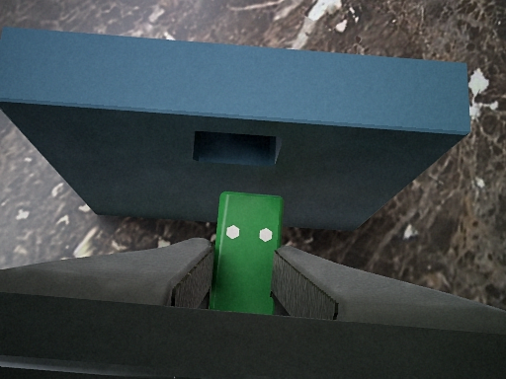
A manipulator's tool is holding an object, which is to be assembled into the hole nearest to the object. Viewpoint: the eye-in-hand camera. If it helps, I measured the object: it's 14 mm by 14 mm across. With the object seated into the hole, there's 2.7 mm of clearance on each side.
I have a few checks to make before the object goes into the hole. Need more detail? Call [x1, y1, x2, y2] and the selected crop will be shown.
[150, 50, 450, 350]
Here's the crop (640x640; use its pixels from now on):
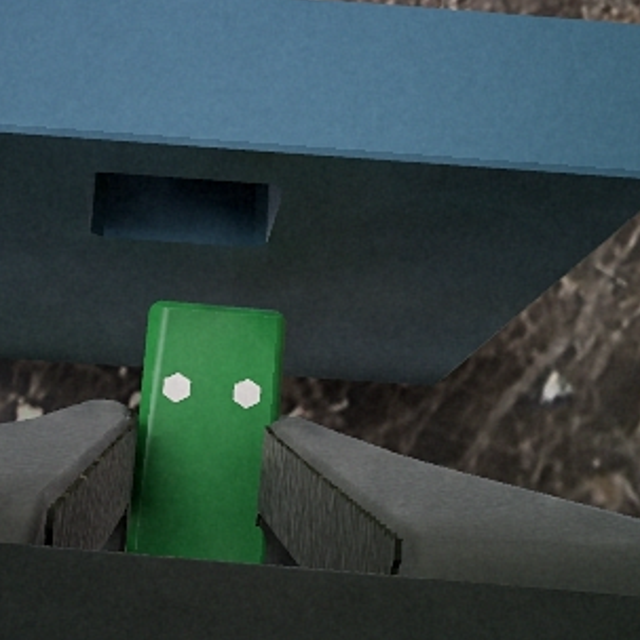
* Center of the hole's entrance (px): [181, 212]
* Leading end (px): [216, 318]
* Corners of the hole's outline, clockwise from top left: [82, 170], [285, 185], [265, 248], [91, 236]
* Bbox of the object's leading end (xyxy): [150, 297, 287, 338]
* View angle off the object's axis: 76.7°
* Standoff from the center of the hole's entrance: 9 mm
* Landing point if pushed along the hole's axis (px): [220, 238]
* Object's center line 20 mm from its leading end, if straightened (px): [205, 506]
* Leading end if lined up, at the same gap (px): [175, 297]
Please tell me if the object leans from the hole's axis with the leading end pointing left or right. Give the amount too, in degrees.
Right, 1.5°
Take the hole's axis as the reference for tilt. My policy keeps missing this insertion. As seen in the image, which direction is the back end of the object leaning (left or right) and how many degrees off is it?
Left, 1.5 degrees
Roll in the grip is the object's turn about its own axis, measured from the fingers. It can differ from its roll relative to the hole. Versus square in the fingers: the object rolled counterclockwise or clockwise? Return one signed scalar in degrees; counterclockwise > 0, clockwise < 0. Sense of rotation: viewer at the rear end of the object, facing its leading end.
0.5
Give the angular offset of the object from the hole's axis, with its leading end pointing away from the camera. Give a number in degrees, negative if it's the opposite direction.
-1.7
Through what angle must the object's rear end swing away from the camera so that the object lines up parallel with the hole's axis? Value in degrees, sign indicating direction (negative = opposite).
-1.7
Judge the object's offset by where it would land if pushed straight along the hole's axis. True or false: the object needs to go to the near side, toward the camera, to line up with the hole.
True
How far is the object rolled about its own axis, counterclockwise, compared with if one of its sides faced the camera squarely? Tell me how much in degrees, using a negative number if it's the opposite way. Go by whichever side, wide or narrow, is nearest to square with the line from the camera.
-1.3
